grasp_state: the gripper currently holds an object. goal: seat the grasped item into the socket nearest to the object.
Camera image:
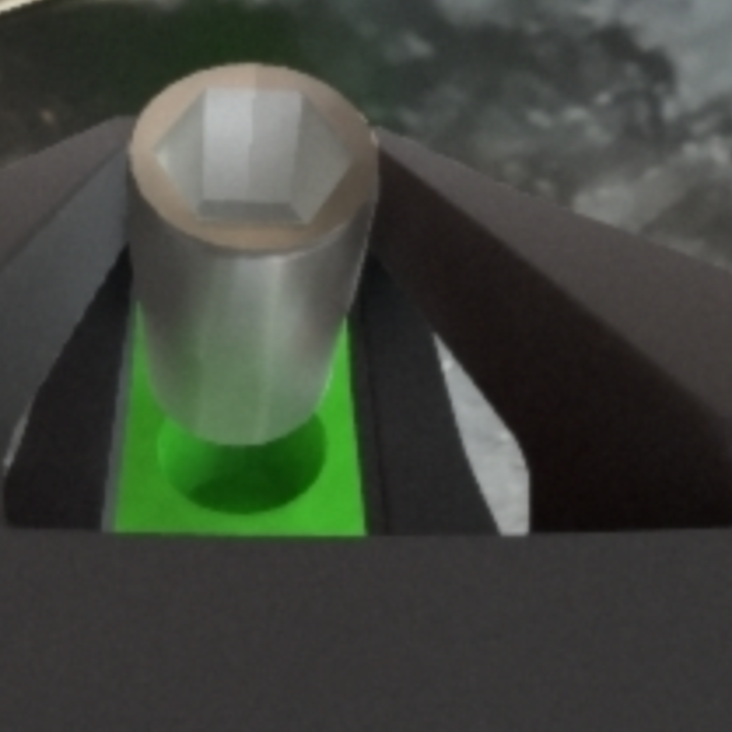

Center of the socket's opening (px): (242, 444)
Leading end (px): (238, 364)
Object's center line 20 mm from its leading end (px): (245, 267)
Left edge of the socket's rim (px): (156, 446)
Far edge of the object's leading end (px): (237, 286)
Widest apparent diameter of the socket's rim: 171 px
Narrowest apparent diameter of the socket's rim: 134 px
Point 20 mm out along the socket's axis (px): (239, 345)
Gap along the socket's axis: 25 mm
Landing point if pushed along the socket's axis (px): (241, 490)
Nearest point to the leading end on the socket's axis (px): (239, 316)
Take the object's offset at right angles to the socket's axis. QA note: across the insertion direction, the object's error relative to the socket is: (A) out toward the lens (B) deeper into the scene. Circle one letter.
A
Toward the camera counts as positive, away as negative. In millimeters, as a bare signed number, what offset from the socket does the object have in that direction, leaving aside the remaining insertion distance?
8
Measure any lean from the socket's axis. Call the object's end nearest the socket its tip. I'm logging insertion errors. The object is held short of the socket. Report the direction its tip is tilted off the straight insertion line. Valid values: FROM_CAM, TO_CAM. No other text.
FROM_CAM
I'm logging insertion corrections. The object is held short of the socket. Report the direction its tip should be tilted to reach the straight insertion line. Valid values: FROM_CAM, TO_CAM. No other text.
TO_CAM
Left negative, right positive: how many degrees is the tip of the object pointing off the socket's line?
-2.7°
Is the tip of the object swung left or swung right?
It's swung left.
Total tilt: 13.9°
